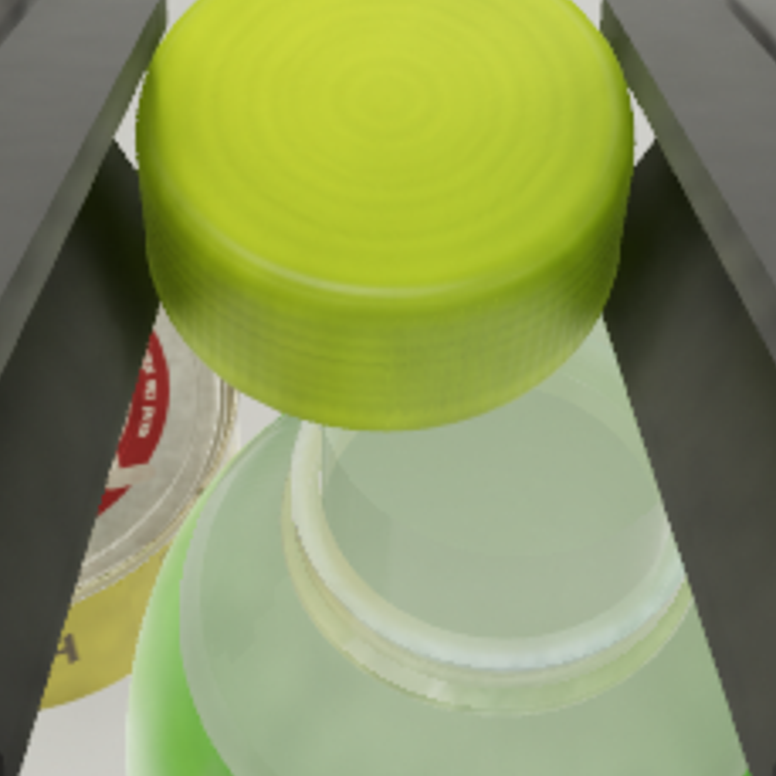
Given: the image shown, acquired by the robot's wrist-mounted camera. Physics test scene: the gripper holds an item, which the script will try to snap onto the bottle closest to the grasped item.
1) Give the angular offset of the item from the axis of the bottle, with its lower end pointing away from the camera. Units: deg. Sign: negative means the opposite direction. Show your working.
If it were straight, the item would be seen about 40° from end-on
It's seen about 37° from end-on
Its tail end leans 40 - 37 = 3° closer to the camera, so its lower end points farther from the camera
Answer: 3
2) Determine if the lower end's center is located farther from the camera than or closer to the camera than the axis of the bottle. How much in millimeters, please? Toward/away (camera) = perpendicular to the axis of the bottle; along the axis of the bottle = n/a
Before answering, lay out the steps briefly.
Lower end at (383, 228), bottle at (508, 390)
Gap along the axis ≈ 10.9 mm
Pushed straight on, it lands at (380, 328)
Its miss has a component of 52.0 px farther from the camera
Scale that way ≈ 11.82 px/mm
Offset = 52.0 / 11.82 = 4.4 mm
Answer: Farther, 4.4 mm
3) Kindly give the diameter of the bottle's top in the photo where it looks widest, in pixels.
378 px
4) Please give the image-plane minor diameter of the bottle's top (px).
309 px
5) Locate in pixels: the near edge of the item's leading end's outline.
(362, 432)
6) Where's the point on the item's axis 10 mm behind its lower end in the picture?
(385, 129)
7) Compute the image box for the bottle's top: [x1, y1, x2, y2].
[319, 246, 696, 554]
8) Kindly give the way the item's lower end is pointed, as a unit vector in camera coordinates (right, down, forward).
[-0.01, 0.57, 0.82]
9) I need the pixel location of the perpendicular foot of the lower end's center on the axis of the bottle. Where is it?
(520, 292)
